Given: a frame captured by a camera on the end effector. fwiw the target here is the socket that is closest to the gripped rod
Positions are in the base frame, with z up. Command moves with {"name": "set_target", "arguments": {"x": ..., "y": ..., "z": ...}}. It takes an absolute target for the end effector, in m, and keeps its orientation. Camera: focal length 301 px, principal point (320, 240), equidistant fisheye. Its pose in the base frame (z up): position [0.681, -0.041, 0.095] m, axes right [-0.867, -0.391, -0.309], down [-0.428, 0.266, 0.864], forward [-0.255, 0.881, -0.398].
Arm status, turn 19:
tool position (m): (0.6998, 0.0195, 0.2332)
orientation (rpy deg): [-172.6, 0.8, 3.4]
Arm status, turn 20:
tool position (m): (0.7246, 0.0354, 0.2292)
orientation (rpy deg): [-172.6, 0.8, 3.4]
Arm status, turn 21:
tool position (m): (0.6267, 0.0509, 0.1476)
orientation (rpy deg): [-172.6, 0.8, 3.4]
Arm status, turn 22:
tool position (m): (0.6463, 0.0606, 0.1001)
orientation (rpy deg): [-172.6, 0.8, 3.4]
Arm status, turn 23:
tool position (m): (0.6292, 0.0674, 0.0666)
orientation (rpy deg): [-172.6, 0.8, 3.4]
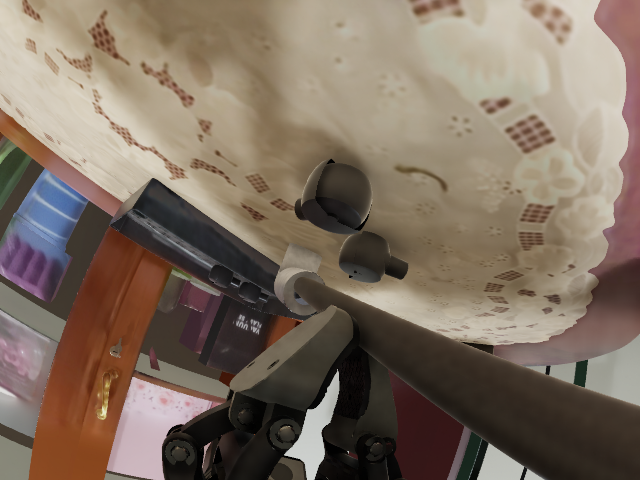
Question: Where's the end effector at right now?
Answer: (0.6292, 0.0674, 0.0666)

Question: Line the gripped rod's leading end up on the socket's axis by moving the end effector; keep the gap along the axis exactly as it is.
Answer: {"name": "set_target", "arguments": {"x": 0.6235, "y": 0.0685, "z": 0.0707}}
